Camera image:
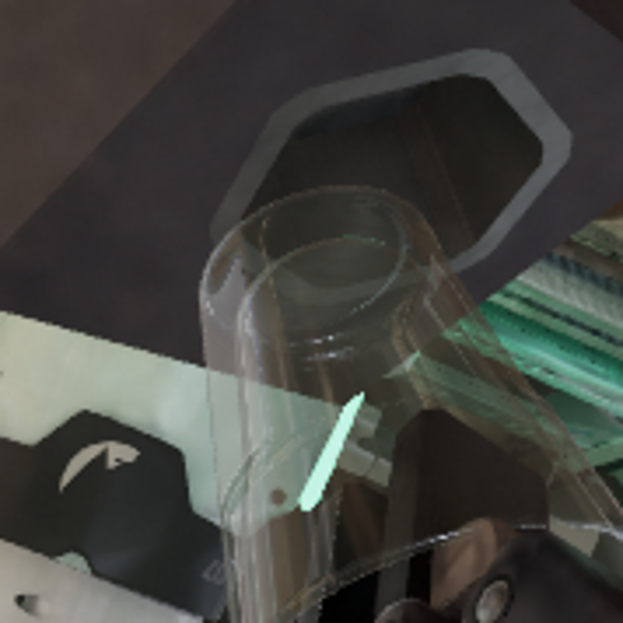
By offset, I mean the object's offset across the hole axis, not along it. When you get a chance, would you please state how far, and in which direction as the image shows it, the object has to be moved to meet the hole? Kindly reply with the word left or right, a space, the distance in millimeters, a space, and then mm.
right 14.8 mm
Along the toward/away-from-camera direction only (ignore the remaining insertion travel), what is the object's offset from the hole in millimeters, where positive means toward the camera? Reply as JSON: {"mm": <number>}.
{"mm": -6.1}
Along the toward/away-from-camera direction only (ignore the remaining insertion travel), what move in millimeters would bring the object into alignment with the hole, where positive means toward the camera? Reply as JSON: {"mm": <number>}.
{"mm": 6.1}
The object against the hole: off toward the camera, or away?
away
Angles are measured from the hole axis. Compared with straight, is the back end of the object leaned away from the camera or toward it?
Toward the camera
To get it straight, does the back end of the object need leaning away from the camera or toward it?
Away from the camera
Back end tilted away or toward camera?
toward
